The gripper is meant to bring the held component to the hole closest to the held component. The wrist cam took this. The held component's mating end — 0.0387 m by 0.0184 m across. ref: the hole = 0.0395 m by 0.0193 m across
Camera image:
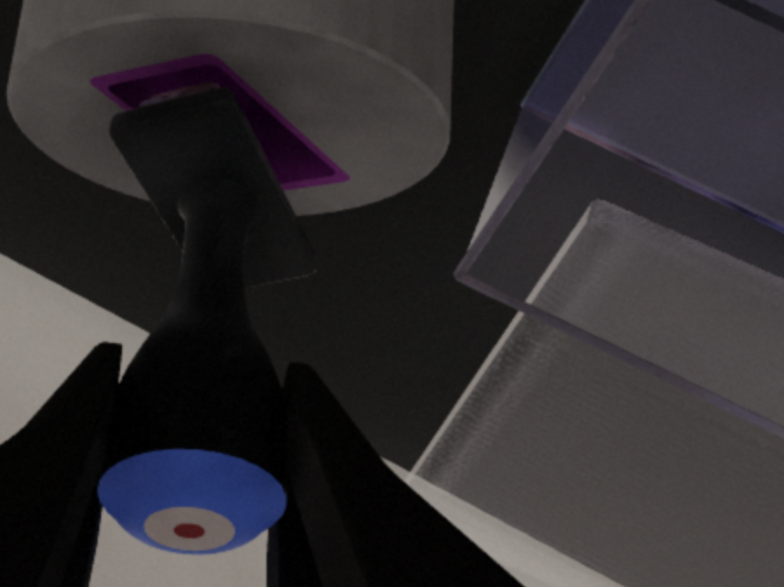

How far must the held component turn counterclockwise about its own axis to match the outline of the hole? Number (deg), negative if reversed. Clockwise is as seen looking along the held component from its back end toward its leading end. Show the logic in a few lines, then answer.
Across its leading end, its midline runs from (184, 174) to (260, 156)
Matched to the hole, that would run from (186, 177) to (258, 152)
So it's rolled about 8° clockwise
=> 8

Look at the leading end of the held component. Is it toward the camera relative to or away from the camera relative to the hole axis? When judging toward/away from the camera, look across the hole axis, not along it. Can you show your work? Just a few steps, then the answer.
Leading end at (222, 165), hole at (228, 133)
Gap along the axis ≈ 7.2 mm
Pushed straight in, it lands at (226, 122)
Its miss has a component of 10.1 px toward the camera
Scale that way ≈ 2.85 px/mm
Offset = 10.1 / 2.85 = 3.5 mm
=> Toward

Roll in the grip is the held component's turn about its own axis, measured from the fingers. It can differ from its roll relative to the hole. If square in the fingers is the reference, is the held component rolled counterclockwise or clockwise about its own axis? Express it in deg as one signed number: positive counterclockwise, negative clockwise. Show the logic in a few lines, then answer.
Across its leading end, its midline runs from (184, 174) to (260, 156)
Square in the fingers, that would run from (181, 160) to (262, 170)
So it's rolled about 28° counterclockwise
=> 28

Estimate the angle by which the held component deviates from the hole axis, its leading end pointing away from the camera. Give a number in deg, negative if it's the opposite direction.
20

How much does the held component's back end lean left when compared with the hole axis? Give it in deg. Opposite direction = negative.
-1

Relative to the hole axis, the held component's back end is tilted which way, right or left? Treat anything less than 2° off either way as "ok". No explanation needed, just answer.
ok

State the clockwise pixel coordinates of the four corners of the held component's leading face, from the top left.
(138, 96), (219, 75), (296, 227), (224, 243)

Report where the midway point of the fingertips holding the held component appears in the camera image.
(200, 391)

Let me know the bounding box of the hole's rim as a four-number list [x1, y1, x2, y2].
[103, 63, 339, 189]

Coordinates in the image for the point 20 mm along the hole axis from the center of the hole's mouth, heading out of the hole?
(215, 252)

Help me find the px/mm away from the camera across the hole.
2.8
